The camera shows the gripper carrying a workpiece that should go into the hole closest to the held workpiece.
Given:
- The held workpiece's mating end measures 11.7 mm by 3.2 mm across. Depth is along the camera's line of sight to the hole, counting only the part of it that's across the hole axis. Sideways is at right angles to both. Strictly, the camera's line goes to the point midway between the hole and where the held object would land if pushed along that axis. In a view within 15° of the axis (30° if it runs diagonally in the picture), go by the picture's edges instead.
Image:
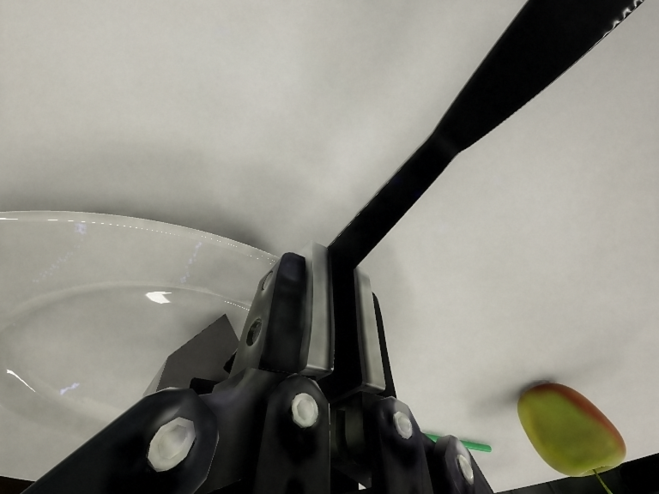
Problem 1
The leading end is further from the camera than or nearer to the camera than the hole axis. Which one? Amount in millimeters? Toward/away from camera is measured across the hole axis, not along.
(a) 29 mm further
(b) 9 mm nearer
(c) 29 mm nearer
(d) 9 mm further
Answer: d
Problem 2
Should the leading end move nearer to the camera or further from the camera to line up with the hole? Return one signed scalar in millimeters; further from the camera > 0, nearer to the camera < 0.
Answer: -9
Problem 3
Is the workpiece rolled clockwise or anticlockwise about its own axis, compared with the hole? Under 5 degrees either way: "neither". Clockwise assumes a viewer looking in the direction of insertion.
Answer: clockwise
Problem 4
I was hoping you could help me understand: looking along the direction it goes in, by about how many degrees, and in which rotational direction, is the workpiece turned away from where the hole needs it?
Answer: 22° clockwise
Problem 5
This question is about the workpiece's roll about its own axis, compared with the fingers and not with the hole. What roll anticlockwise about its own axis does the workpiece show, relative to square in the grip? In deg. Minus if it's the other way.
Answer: -19
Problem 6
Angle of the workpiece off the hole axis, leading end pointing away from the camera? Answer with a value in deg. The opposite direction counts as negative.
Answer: +1
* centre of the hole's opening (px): [210, 390]
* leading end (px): [234, 372]
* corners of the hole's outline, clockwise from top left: [191, 377], [231, 383], [229, 403], [186, 398]
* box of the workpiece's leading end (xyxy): [221, 362, 247, 382]
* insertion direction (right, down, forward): [-0.60, 0.69, 0.41]
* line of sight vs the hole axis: 30 degrees
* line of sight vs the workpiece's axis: 34 degrees
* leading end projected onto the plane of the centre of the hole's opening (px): [230, 377]
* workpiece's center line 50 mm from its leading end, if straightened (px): [300, 301]
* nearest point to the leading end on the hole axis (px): [215, 385]
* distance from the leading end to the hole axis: 10 mm
